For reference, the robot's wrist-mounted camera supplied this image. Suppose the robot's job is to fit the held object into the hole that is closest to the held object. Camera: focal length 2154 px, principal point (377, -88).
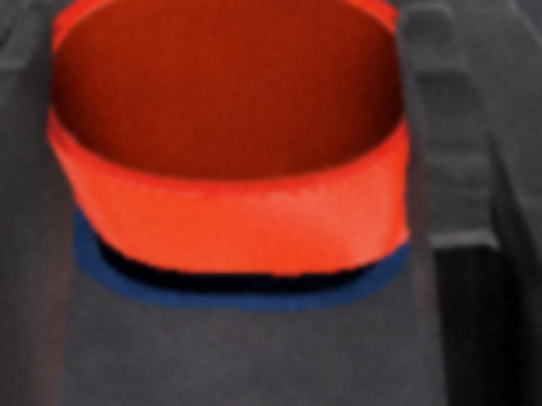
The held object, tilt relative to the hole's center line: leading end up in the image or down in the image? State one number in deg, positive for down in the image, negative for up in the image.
4

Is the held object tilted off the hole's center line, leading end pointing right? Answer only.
yes

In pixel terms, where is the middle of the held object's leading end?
(255, 166)

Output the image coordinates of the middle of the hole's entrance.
(242, 196)

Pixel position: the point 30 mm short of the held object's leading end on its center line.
(230, 80)

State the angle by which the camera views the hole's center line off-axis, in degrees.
6 degrees

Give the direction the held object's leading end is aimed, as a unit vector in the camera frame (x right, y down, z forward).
[0.00, 0.30, 0.96]

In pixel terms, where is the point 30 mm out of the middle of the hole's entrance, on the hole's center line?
(251, 156)

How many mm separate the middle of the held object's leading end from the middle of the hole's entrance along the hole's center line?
Unclear from nearly end-on: probably 9 to 29 mm. A side view would help.

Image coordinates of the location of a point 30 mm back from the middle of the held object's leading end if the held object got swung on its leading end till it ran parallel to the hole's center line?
(268, 112)

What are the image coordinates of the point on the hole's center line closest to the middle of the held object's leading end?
(249, 164)

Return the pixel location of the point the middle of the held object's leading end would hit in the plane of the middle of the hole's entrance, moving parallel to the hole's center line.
(247, 198)
